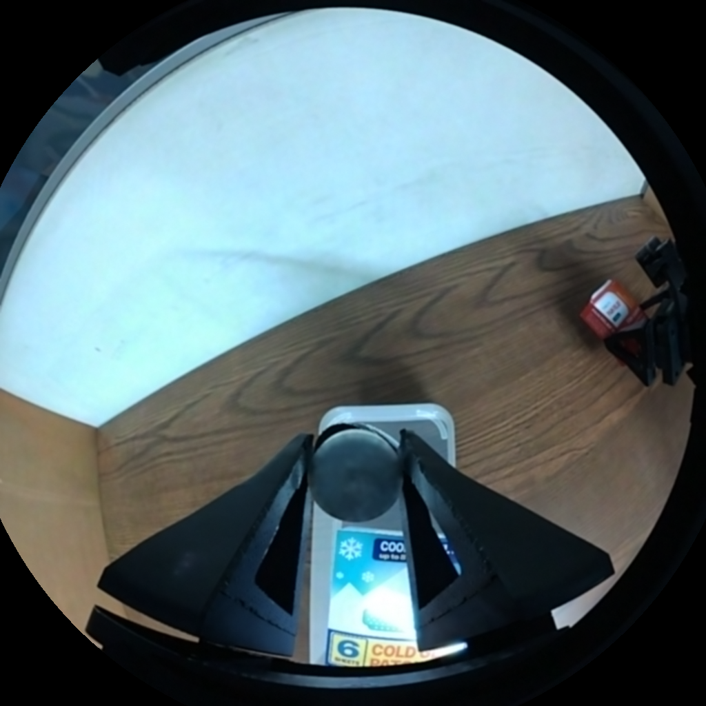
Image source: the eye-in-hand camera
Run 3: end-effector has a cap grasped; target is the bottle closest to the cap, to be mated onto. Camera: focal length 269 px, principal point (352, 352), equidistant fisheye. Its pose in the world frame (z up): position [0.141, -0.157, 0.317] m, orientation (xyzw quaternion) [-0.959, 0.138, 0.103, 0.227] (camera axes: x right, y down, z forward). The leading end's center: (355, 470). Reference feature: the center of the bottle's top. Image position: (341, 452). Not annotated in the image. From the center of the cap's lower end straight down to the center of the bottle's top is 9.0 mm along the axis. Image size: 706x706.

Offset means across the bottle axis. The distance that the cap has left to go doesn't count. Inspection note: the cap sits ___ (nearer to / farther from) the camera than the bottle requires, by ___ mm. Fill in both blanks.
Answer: Nearer to, 9 mm

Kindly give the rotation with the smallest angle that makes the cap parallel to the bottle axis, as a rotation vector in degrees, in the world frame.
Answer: [-15, -11, 0]

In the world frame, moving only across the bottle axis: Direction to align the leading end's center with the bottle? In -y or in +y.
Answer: +y

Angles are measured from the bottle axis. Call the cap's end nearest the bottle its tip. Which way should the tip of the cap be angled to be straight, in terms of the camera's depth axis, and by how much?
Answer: Toward the camera, 15.6°

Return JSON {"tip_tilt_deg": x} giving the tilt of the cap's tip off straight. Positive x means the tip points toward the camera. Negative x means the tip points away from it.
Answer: {"tip_tilt_deg": -15.6}

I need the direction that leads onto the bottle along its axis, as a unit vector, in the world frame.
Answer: [0.00, 0.00, -1.00]
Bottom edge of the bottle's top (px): (337, 482)
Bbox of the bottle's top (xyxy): [312, 422, 371, 482]
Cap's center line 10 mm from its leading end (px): (355, 476)
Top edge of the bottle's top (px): (344, 422)
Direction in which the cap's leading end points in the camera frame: [0.01, 0.23, 0.97]
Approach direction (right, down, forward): [0.26, 0.41, 0.88]
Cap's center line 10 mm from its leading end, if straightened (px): (347, 470)
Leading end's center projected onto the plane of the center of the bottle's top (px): (361, 470)
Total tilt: 18.3°
